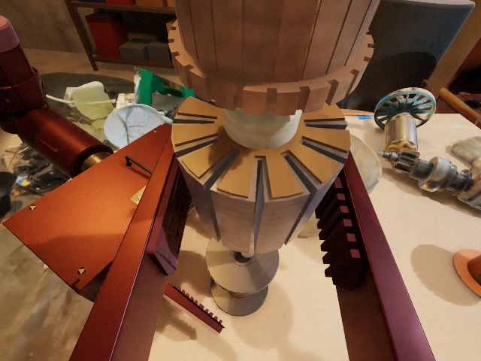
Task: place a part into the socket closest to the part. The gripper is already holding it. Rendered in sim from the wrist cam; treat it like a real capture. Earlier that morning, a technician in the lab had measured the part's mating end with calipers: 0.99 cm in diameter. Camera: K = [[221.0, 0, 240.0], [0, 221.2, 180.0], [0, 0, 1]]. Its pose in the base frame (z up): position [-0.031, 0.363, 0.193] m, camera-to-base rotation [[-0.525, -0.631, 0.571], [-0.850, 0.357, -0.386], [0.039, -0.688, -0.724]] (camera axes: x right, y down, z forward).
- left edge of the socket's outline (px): (233, 252)
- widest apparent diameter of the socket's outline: 18 px
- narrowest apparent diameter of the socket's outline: 17 px
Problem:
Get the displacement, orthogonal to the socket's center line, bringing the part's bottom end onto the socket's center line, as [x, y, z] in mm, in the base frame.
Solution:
[3.3, 1.5, 0.0]
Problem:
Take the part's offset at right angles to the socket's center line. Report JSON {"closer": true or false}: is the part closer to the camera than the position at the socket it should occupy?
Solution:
{"closer": true}
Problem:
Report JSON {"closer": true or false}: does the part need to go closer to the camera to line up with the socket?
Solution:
{"closer": false}
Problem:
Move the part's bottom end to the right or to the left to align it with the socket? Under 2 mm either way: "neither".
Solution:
left
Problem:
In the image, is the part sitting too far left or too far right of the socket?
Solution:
Right
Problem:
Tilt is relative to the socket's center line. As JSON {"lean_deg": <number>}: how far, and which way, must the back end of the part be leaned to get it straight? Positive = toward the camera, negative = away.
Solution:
{"lean_deg": -11}
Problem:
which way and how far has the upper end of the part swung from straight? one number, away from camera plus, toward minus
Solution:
-11°
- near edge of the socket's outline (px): (241, 262)
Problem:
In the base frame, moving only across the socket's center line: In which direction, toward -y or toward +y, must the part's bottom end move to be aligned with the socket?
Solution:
+y
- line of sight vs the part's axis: 15°
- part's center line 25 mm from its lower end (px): (248, 239)
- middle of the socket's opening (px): (242, 253)
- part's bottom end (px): (247, 251)
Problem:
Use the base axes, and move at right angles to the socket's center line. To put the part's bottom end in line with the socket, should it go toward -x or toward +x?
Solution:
+x
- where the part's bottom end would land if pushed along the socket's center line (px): (246, 256)
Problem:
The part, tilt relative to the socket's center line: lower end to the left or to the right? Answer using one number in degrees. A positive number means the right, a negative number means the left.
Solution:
+1
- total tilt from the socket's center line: 11°
